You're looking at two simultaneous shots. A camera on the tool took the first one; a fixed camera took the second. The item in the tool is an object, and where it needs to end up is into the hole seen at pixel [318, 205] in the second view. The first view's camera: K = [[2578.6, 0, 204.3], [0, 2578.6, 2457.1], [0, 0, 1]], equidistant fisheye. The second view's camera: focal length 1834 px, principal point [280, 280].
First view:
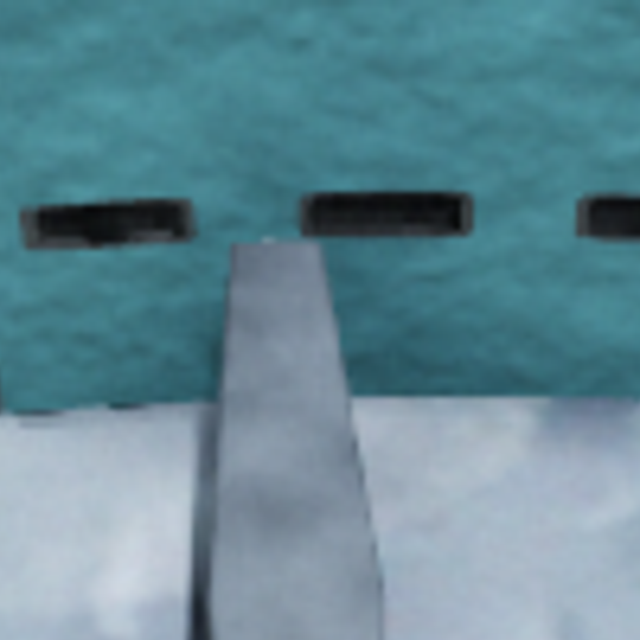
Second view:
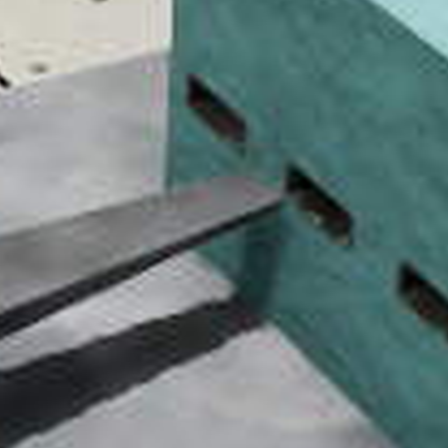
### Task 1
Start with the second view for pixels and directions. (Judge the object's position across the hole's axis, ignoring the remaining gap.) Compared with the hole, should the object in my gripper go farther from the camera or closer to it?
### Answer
It should go closer to the camera.

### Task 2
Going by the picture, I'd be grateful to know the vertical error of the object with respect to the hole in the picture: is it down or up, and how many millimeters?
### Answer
Up, 3.0 mm

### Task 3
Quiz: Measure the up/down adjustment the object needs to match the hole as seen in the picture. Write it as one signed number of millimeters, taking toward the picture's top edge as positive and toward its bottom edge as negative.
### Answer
-3.0 mm
